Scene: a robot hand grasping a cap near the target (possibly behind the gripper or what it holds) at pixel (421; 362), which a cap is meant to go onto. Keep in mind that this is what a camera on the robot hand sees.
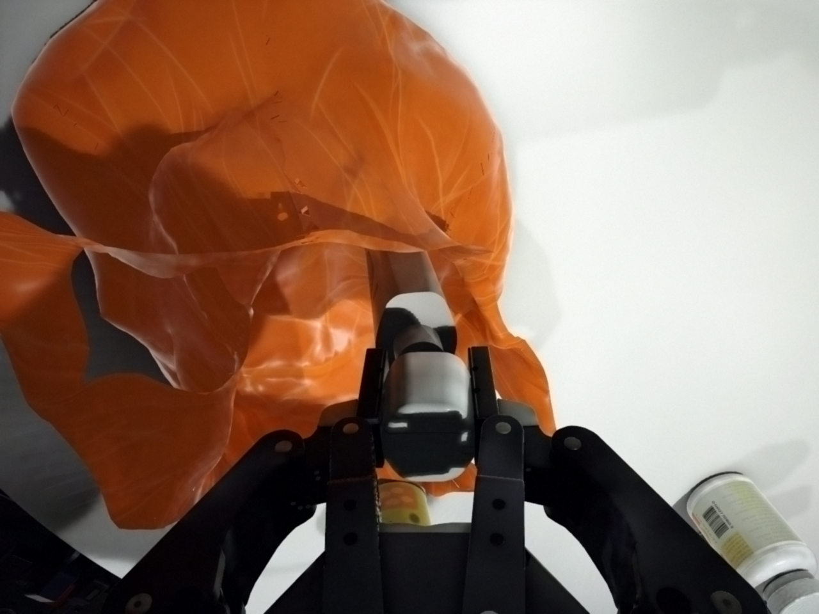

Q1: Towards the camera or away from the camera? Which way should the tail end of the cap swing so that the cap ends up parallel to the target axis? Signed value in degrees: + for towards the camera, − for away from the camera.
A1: 13
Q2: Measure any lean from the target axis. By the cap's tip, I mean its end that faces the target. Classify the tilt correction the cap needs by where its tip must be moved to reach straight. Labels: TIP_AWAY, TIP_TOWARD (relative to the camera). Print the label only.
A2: TIP_AWAY
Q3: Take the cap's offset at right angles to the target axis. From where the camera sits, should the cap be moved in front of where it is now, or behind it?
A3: in front
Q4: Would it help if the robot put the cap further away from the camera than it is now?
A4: No
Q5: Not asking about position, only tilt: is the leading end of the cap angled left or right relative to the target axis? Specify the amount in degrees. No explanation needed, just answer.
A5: 11 degrees right
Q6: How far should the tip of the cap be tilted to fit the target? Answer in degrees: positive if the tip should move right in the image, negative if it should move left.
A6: -11°
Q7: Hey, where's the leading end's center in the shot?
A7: [428, 394]
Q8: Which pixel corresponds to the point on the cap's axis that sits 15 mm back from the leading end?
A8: [428, 432]
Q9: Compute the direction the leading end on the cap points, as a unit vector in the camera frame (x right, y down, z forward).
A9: [0.02, -0.71, 0.70]
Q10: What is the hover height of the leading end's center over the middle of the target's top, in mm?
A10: 14.6
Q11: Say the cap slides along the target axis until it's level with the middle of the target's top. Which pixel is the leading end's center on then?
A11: [422, 367]
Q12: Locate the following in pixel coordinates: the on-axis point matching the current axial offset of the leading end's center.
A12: [427, 388]
